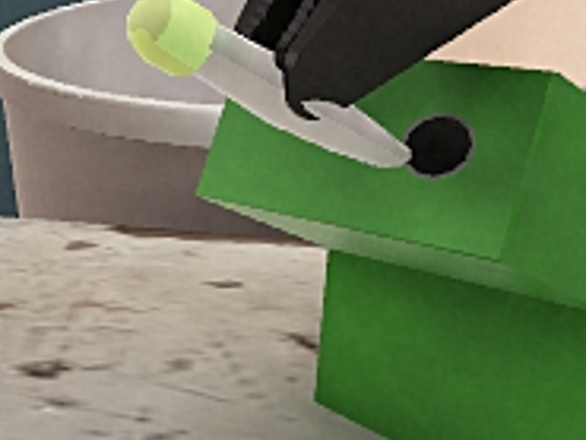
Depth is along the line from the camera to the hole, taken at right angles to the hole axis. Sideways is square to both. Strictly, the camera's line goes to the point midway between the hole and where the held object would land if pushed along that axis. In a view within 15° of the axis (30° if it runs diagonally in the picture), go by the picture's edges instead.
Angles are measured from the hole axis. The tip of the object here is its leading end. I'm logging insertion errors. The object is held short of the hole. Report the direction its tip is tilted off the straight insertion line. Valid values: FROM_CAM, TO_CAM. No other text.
TO_CAM
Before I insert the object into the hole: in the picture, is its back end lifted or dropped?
Lifted
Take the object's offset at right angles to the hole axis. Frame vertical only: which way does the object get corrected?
Toward the top
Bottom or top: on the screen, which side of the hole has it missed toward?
bottom
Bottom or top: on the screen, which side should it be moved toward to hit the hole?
top
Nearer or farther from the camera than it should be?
farther
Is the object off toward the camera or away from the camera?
away from the camera
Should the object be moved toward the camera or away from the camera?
toward the camera
